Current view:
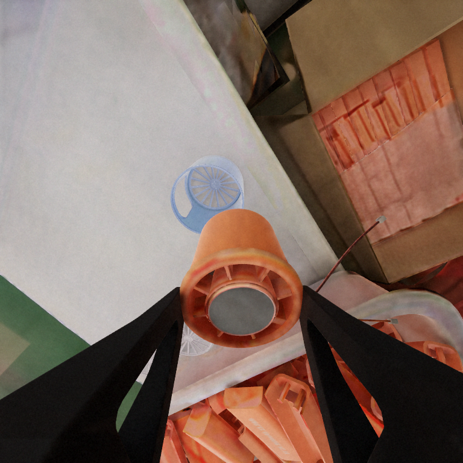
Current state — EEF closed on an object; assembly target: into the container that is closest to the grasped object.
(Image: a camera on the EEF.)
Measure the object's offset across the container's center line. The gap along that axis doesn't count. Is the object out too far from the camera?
Yes
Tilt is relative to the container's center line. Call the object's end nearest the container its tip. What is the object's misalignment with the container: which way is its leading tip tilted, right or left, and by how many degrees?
Left, 4 degrees
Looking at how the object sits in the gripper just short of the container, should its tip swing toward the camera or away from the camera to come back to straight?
Its tip should swing 2° away from the camera.
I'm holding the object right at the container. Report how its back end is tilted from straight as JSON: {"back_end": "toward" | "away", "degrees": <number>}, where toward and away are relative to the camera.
{"back_end": "away", "degrees": 2}
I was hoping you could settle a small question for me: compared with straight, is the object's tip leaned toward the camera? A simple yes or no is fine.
Yes
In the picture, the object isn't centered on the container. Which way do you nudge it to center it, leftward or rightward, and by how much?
Leftward, 27.1 mm
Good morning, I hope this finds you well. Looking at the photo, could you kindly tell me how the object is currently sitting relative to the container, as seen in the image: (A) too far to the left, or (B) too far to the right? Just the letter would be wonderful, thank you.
B
